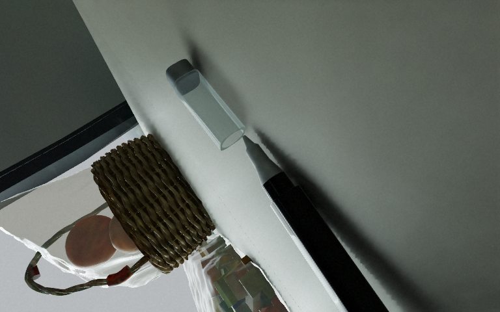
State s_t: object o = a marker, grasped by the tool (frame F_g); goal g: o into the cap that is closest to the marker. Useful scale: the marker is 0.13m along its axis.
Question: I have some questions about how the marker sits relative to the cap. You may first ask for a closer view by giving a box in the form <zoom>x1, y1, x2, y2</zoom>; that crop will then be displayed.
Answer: <zoom>180, 90, 320, 230</zoom>
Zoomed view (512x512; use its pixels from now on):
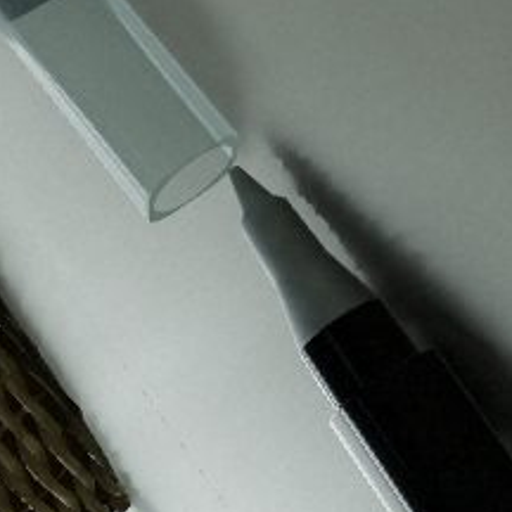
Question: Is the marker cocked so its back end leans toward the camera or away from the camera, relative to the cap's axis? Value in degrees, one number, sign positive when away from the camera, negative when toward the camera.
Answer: -2
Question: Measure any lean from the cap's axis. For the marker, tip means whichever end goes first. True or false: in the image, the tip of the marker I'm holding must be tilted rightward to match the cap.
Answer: False
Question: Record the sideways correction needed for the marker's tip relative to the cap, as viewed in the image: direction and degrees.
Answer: Left, 5°
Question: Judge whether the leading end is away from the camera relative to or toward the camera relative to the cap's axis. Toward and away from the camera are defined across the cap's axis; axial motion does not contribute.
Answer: toward
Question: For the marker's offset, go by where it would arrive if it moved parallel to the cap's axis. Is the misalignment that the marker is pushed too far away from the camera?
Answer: No
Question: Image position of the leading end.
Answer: [231, 166]
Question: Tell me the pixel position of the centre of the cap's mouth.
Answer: [193, 179]
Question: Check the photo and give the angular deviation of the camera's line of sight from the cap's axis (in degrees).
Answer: 72
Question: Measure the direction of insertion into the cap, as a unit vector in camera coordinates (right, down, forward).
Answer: [-0.61, -0.75, 0.23]
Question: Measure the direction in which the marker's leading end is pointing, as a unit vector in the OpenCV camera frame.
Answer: [-0.54, -0.80, 0.27]
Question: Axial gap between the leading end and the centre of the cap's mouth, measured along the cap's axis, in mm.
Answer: 1.9 mm
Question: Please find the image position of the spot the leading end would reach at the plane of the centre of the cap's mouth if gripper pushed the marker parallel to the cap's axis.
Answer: [218, 151]
